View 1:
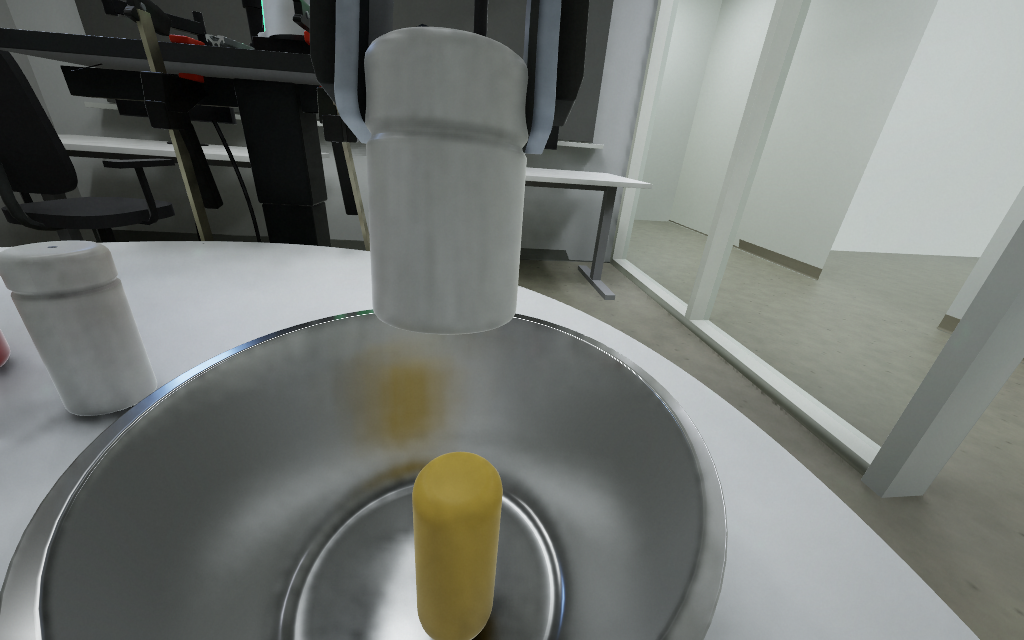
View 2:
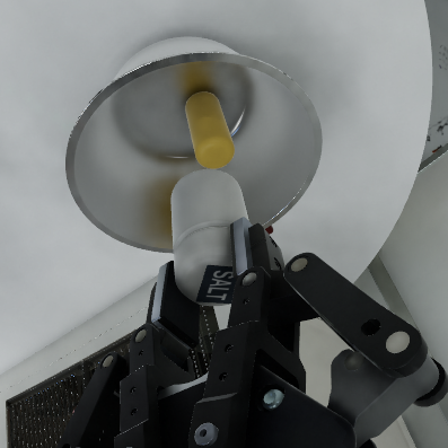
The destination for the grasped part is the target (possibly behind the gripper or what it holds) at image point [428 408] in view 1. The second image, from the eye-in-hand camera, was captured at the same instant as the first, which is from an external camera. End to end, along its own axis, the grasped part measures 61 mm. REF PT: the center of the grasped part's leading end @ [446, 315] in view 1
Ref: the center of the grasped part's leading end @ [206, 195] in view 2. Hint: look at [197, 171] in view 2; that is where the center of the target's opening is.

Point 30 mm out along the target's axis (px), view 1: [426, 310]
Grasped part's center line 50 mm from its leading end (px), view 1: [449, 106]
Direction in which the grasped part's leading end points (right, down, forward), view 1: [-0.06, 0.96, 0.28]
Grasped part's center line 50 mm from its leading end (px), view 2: [216, 267]
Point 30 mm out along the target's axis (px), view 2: [206, 209]
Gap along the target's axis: 26.6 mm
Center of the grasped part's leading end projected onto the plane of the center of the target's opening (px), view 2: [198, 162]
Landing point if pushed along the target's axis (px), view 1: [446, 397]
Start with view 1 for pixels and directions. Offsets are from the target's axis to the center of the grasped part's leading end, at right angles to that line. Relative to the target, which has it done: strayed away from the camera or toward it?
away
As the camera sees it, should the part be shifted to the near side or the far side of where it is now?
the near side
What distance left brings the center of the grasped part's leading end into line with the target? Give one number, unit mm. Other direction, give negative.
5.1
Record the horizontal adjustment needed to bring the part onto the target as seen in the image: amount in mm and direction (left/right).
5.1 mm left
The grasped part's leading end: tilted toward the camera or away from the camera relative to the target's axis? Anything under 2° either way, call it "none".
Toward
